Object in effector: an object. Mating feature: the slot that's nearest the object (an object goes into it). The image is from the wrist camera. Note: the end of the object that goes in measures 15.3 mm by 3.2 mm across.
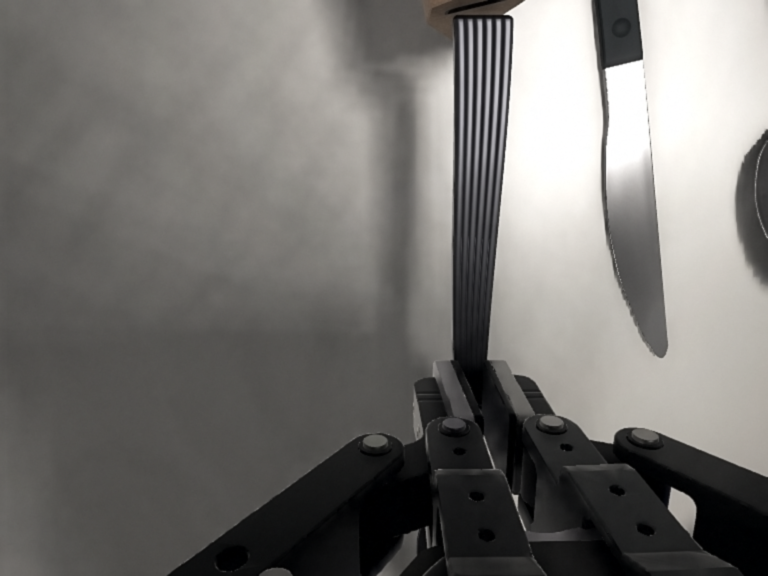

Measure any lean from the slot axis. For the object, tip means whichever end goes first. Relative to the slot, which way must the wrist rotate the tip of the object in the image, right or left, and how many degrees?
Left, 13 degrees
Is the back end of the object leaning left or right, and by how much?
Left, 13°
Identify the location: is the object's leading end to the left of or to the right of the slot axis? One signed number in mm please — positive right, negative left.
0.1
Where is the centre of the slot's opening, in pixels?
(481, 4)
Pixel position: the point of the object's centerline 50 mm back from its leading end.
(474, 213)
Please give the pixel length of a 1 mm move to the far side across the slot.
0.9
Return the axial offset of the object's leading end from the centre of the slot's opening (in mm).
2.6 mm
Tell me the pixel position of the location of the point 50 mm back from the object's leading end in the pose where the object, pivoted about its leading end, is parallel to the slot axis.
(515, 209)
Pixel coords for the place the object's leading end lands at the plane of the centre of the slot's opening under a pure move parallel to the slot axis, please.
(481, 3)
